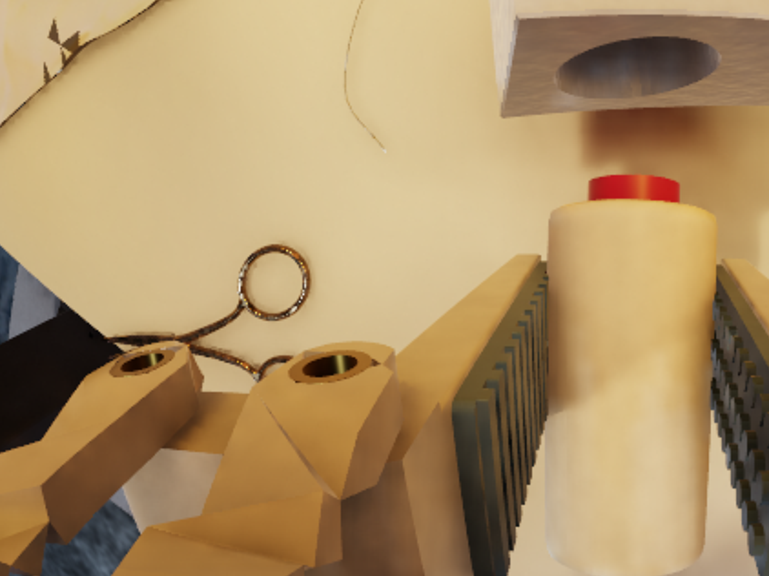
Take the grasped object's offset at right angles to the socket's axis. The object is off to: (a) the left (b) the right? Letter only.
a

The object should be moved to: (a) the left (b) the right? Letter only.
b

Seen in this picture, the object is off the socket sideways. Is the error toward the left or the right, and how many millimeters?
Toward the left, 3 mm

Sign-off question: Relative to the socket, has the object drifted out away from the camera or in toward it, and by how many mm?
In toward the camera, 2 mm

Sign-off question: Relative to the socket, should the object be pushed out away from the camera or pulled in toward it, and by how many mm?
Out away from the camera, 2 mm

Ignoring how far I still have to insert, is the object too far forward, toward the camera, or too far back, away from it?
It's too far forward.

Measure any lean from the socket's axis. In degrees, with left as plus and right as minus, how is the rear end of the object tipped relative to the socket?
+9°

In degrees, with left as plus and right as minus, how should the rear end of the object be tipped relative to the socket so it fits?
-9°

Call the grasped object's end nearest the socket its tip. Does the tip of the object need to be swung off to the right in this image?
No.
